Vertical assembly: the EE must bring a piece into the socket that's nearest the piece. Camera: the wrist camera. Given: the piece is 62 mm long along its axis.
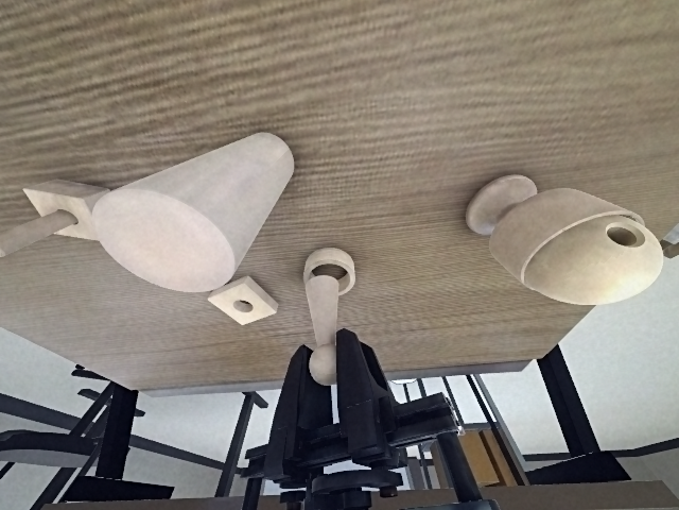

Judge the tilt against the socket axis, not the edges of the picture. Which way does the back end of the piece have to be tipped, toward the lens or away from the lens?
Toward the lens
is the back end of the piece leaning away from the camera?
yes
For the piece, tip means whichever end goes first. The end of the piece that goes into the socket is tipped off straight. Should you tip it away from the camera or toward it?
away
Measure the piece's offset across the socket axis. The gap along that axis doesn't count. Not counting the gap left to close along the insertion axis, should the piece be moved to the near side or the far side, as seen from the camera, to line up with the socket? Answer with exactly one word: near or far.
far
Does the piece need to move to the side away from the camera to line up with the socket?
Yes
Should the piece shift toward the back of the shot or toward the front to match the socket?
Toward the back
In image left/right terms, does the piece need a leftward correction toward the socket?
No
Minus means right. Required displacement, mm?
-5.2 mm
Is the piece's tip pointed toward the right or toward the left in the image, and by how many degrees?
Toward the left, 6°
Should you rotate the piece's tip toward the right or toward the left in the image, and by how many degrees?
Toward the right, 6°
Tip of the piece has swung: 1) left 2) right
1
